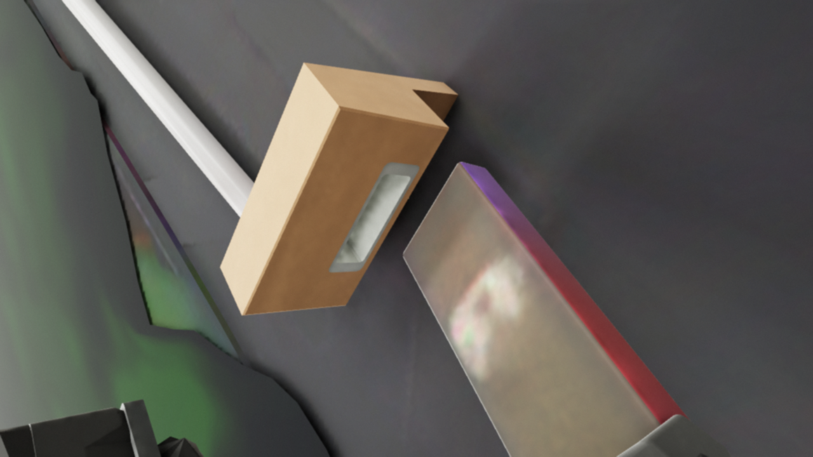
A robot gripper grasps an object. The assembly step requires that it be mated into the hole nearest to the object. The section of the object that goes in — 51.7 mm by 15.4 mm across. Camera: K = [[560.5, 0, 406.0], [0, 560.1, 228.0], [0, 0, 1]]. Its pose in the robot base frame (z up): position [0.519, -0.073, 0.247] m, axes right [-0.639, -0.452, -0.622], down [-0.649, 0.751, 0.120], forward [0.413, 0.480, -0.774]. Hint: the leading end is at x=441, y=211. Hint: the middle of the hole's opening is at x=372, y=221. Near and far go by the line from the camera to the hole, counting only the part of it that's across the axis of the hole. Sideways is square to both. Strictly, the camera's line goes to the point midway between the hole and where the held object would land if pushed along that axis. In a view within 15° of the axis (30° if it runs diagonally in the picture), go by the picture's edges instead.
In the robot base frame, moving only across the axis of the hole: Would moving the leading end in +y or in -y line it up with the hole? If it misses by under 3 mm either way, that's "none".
+y

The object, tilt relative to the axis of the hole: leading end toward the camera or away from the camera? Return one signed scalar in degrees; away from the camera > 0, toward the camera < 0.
9

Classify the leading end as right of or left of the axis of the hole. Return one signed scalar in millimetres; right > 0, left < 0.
26.6

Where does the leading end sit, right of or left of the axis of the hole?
right

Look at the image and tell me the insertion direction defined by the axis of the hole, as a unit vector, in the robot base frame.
[0.98, 0.00, -0.20]

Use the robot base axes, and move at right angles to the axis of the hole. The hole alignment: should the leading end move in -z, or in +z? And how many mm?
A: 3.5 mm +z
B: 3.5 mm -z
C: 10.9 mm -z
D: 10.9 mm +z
D

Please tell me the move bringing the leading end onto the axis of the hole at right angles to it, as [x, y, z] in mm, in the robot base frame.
[2.2, 24.6, 10.9]

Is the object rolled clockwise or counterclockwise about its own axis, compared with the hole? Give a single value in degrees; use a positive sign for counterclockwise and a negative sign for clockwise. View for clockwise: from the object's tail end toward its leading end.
0

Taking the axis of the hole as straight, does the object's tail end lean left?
yes

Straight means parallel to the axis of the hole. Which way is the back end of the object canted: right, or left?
It's canted left.

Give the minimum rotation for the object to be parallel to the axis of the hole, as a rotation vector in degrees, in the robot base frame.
[0, -10, 0]

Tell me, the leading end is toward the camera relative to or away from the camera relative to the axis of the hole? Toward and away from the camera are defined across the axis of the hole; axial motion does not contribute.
toward

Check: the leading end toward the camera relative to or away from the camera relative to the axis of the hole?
toward

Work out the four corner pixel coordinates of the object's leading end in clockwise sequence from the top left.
x=458, y=159, x=485, y=166, x=427, y=257, x=400, y=253

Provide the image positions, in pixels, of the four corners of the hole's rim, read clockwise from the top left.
x=384, y=173, x=411, y=176, x=362, y=262, x=335, y=263

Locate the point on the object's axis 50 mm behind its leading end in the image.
x=497, y=297

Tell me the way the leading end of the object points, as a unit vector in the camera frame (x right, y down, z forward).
[-0.36, -0.64, 0.68]

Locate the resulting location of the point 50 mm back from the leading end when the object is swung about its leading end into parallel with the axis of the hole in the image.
x=513, y=297

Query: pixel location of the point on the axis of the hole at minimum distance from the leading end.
x=396, y=254

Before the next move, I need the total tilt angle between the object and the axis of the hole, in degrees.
10°
